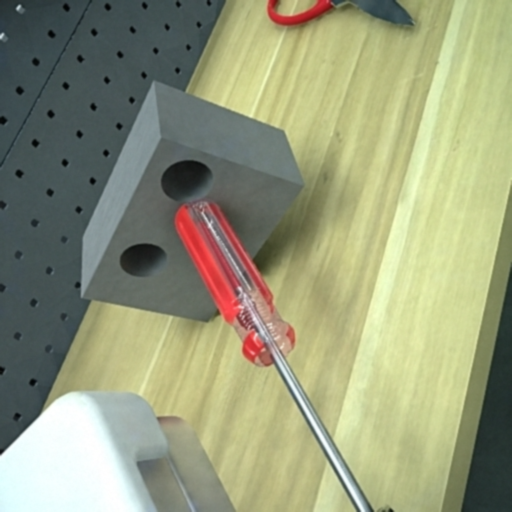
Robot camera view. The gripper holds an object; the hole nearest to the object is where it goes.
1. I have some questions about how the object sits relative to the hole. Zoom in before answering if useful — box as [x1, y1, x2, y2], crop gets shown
[70, 120, 280, 330]
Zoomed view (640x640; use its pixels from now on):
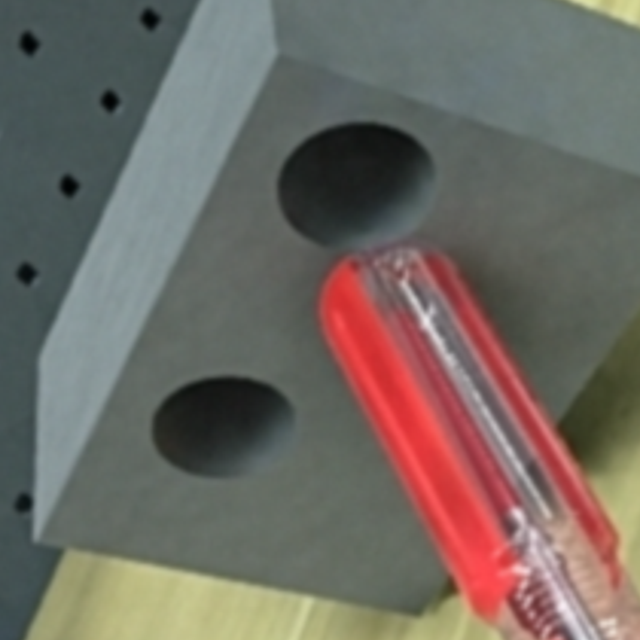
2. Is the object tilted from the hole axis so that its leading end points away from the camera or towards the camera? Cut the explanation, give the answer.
Towards
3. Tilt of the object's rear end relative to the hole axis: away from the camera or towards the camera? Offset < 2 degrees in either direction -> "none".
Away
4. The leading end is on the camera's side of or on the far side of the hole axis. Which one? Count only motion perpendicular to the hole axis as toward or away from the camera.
Far side
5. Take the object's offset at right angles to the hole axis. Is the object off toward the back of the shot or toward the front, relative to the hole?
Toward the back
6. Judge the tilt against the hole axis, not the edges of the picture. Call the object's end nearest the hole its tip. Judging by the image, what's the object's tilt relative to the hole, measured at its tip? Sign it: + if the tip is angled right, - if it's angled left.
-15°
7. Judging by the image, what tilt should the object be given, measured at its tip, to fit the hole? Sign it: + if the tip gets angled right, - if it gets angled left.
15°
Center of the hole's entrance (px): [358, 188]
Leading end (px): [377, 278]
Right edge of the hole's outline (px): [438, 176]
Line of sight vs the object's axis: 47 degrees
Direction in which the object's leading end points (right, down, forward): [-0.43, -0.69, 0.59]
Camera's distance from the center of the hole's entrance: 27.2 cm
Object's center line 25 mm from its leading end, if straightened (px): [396, 391]
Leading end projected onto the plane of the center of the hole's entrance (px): [376, 270]
